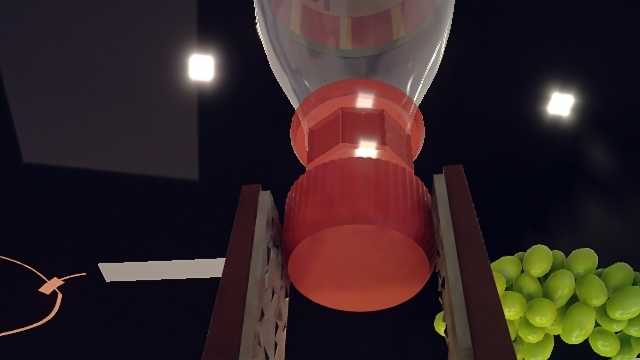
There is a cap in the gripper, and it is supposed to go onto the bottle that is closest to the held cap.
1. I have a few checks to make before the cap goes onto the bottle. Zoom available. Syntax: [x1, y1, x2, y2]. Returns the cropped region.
[250, 110, 460, 320]
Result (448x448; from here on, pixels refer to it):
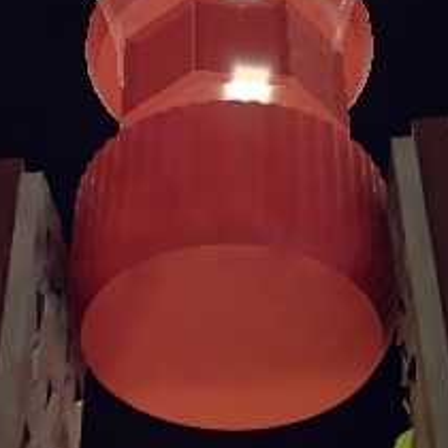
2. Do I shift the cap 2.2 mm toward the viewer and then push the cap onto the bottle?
No. That move goes the wrong way. Move the cap 2.2 mm away from the viewer. Then slide it straight on.
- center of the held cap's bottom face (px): (231, 212)
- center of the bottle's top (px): (231, 157)
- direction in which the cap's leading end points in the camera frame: [0.04, -0.70, 0.71]
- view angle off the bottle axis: 44.7°
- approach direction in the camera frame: [0.02, -0.70, 0.72]
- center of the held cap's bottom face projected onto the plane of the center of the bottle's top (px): (229, 142)
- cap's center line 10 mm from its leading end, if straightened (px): (233, 291)
